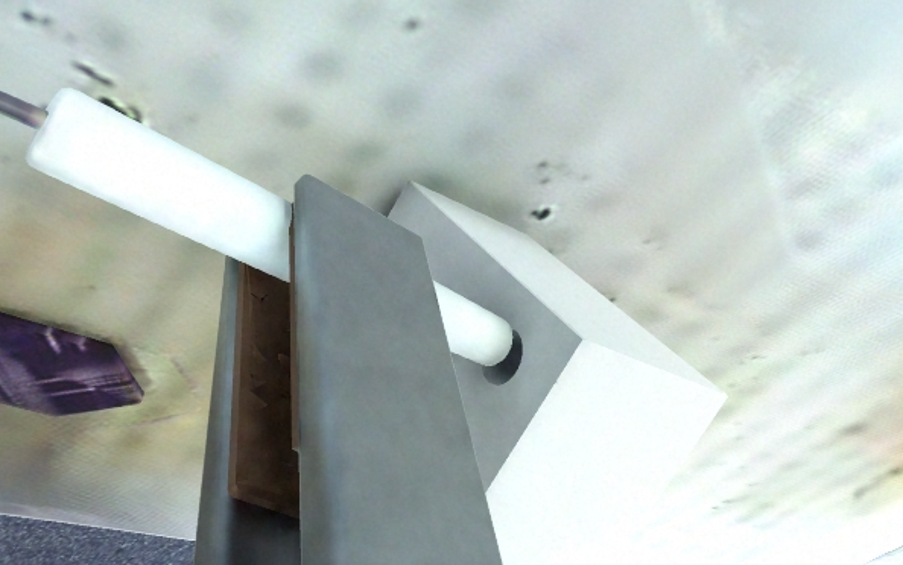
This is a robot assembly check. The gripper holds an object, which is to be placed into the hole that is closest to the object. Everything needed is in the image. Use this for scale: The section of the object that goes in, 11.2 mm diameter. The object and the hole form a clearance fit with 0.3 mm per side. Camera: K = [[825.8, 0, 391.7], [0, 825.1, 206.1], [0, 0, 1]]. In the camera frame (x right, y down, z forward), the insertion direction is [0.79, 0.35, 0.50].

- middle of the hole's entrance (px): (501, 356)
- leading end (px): (498, 344)
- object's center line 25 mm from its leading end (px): (405, 300)
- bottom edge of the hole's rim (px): (492, 384)
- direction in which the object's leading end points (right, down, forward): [0.76, 0.42, 0.50]
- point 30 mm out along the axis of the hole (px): (383, 314)

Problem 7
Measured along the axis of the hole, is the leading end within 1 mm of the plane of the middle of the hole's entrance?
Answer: yes
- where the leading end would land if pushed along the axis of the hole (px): (499, 344)

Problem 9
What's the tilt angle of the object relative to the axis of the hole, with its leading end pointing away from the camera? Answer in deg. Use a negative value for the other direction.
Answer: +1

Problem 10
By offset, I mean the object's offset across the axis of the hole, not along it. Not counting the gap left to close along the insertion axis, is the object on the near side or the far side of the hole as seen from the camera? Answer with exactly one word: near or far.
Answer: far

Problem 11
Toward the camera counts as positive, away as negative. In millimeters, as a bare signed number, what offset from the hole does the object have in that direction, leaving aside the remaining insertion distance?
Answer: -1.8

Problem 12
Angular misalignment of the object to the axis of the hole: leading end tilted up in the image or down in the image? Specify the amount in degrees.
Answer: 4° down

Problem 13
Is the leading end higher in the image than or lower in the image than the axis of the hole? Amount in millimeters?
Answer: 2.0 mm higher

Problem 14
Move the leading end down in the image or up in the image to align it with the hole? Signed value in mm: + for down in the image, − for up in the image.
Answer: +2.0
